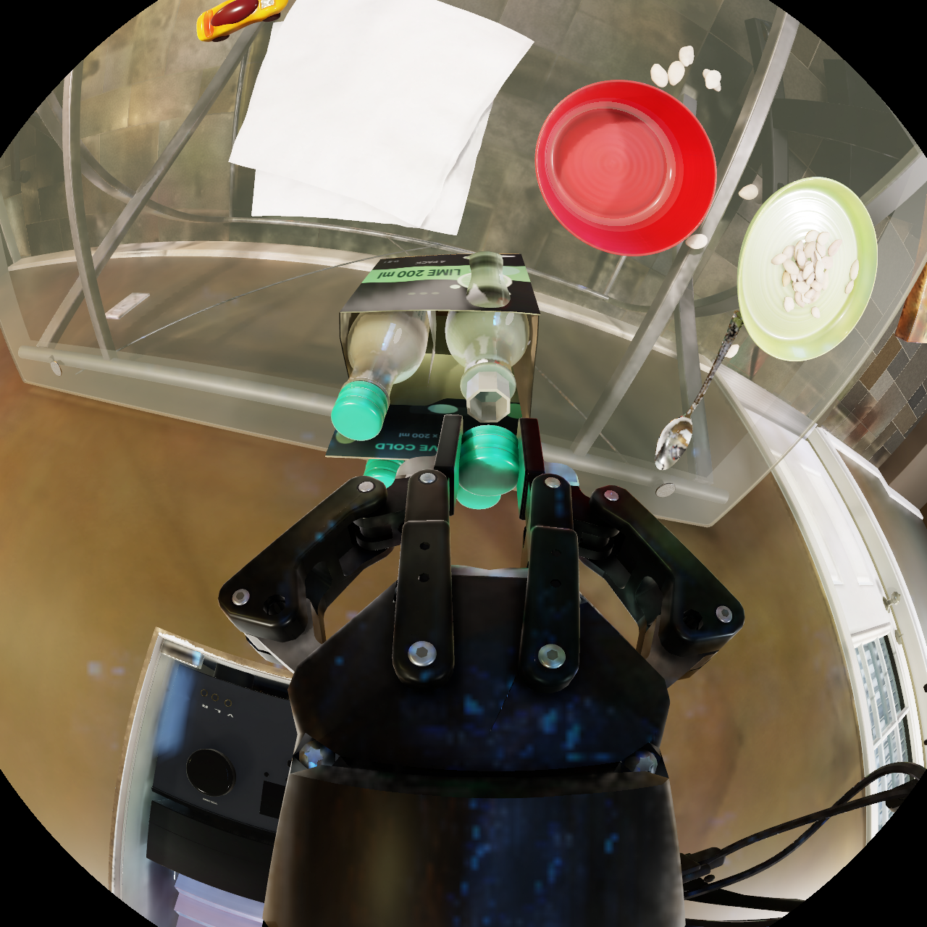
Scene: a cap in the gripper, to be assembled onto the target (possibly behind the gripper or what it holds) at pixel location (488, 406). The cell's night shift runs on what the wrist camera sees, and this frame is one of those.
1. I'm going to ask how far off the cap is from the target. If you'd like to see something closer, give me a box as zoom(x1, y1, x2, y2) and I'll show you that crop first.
zoom(420, 360, 560, 500)
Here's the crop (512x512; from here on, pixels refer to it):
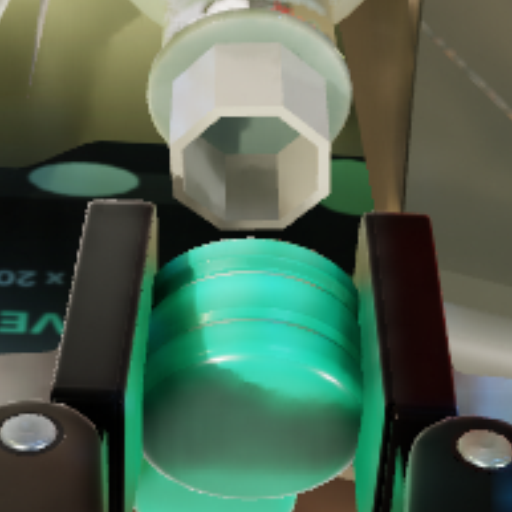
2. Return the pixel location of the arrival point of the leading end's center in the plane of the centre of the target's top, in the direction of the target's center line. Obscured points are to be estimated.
[251, 197]
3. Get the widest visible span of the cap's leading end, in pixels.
229 px
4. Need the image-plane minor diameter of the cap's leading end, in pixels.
156 px
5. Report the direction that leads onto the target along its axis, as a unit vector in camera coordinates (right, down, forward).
[0.05, -0.74, 0.67]
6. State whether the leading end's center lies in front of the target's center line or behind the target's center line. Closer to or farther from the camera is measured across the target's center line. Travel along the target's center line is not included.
behind
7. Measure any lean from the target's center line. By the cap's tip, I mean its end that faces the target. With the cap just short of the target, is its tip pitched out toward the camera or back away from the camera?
Out toward the camera
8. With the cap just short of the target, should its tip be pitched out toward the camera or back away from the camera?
Back away from the camera
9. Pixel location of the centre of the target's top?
[250, 170]
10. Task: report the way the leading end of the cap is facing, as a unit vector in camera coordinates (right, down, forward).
[0.05, -0.76, 0.65]
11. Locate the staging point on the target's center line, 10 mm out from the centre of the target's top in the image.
[250, 225]
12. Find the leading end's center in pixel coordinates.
[251, 318]
